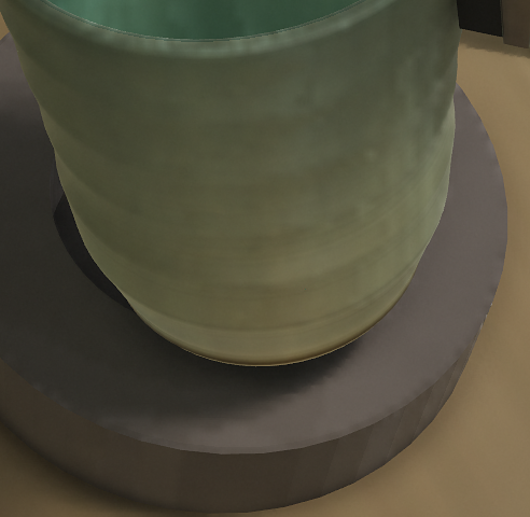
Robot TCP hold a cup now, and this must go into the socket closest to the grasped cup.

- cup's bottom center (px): (268, 245)
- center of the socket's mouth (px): (224, 189)
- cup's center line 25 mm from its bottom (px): (258, 174)
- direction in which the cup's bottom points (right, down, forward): [0.07, 0.55, 0.83]
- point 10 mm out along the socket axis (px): (228, 164)
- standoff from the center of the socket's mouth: 10.5 mm
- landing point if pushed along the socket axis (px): (263, 271)
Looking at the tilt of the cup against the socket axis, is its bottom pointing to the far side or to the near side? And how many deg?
1° to the near side
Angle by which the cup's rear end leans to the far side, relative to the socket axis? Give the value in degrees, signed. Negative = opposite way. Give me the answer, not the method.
+1
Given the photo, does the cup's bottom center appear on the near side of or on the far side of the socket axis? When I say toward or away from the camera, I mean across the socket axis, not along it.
near side
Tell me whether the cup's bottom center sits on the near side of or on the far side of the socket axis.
near side
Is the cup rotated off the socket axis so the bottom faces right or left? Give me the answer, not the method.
right
